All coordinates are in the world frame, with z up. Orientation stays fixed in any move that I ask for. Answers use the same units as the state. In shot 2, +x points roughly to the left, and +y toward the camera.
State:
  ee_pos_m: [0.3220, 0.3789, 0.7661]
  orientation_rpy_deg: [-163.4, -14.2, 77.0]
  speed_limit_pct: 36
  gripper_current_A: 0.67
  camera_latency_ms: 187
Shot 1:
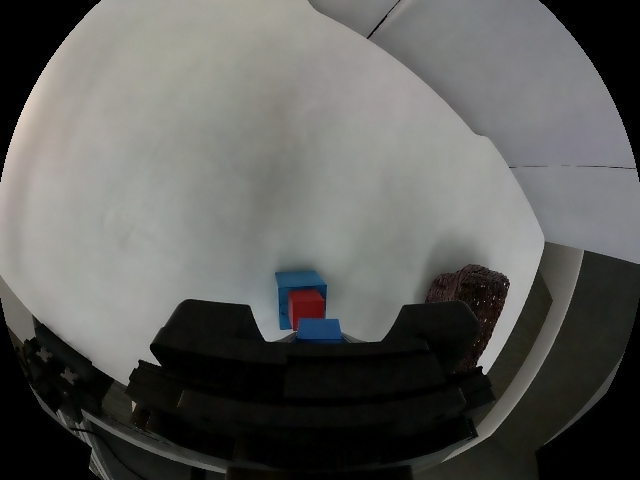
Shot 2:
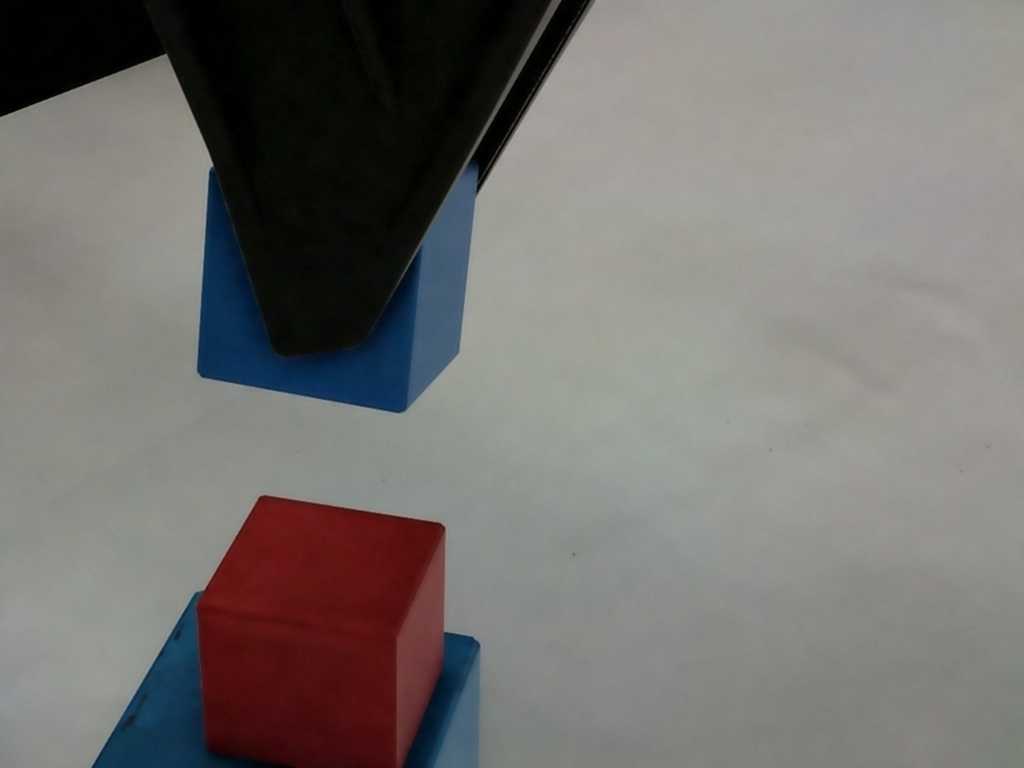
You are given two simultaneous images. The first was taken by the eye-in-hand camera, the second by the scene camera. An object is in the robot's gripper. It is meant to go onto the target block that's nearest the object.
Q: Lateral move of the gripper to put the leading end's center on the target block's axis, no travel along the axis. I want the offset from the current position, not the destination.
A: [0.0020, -0.0002, 0.0000]

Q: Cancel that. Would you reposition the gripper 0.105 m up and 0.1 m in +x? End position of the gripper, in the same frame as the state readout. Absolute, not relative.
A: [0.4220, 0.3789, 0.8711]
